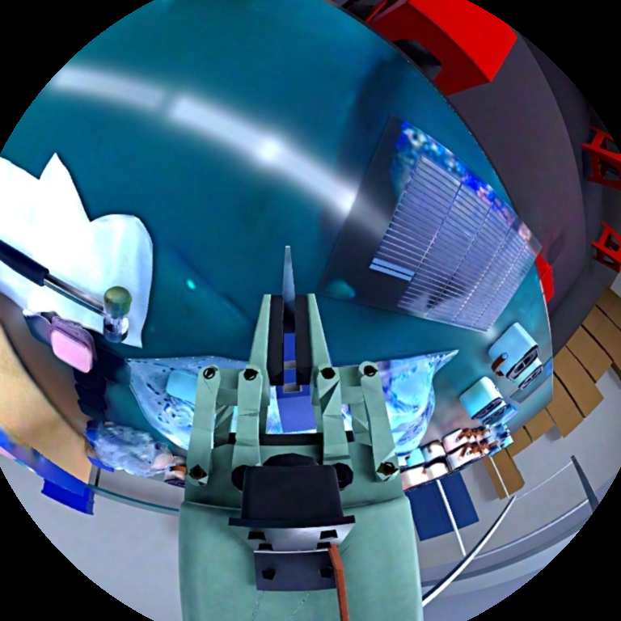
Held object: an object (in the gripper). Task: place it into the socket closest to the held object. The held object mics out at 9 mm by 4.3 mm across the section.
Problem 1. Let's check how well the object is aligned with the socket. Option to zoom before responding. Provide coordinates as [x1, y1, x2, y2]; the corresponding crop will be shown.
[230, 260, 340, 370]
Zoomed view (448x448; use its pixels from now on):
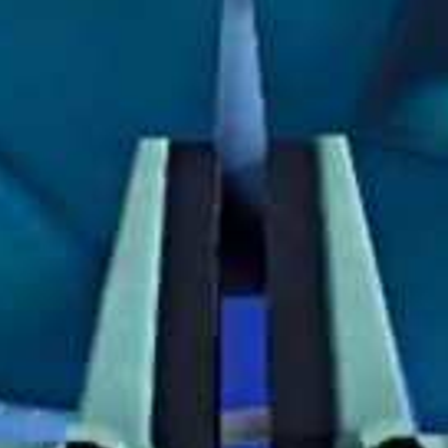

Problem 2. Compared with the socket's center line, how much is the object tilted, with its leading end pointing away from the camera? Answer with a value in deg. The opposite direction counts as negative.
0

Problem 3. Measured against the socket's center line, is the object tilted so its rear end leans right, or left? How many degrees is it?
right, 1 degree

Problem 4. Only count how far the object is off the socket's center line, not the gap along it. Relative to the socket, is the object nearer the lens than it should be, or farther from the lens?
Farther

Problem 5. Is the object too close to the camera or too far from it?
Too far
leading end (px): [244, 290]
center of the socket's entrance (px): [243, 427]
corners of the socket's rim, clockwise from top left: [210, 415], [272, 409], [277, 438], [213, 445]
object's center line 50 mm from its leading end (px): [237, 21]
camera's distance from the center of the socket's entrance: 18.8 cm
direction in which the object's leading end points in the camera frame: [-0.03, 0.79, 0.61]
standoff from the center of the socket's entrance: 34 mm
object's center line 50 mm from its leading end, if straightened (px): [233, 21]
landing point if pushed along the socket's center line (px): [251, 419]
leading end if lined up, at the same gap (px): [234, 297]
